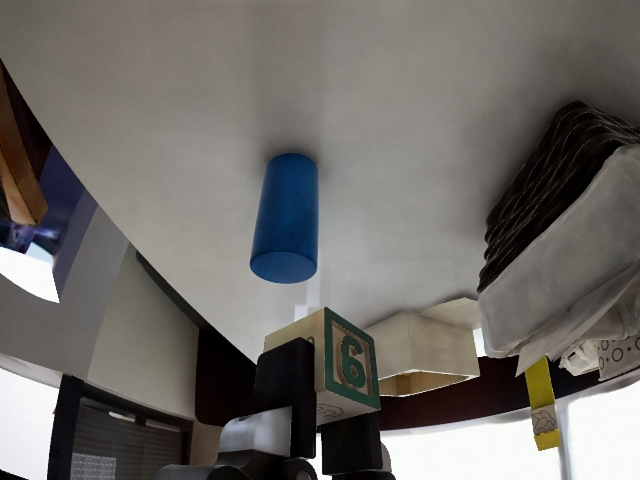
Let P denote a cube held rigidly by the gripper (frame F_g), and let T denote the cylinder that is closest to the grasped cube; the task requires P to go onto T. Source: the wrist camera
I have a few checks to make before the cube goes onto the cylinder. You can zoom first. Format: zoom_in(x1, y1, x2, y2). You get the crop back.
zoom_in(160, 150, 440, 430)
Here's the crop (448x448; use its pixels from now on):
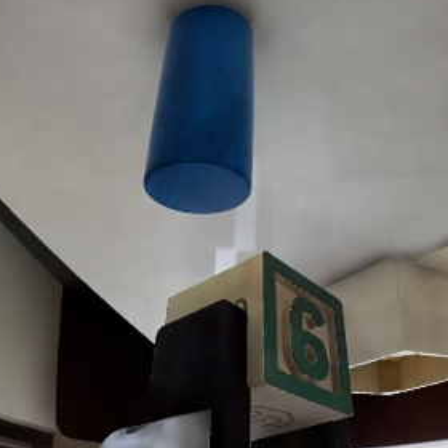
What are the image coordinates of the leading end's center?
(255, 299)
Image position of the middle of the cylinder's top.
(197, 191)
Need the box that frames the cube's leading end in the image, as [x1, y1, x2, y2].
[168, 248, 342, 338]
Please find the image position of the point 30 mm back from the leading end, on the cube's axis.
(255, 417)
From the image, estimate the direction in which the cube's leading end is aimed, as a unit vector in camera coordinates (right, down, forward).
[0.00, -0.67, 0.74]
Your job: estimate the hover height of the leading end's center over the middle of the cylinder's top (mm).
30 mm
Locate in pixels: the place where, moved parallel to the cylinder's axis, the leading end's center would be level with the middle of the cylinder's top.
(256, 194)
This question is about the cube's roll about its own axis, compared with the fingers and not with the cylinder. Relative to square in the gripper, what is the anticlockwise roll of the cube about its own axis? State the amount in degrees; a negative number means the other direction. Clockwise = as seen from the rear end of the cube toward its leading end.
0
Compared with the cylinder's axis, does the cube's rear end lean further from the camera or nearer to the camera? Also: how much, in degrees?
nearer, 12 degrees
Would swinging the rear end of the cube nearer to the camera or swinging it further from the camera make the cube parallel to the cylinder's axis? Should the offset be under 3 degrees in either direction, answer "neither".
further
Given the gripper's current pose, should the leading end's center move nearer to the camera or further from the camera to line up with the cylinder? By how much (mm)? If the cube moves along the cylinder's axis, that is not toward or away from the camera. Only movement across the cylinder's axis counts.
nearer, 1 mm
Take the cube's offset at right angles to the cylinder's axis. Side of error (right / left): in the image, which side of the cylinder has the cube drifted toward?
Right
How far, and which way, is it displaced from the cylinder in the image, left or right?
16 mm right
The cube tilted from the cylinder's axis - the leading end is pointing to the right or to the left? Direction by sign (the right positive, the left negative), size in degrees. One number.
1
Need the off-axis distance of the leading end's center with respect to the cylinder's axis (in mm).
16 mm
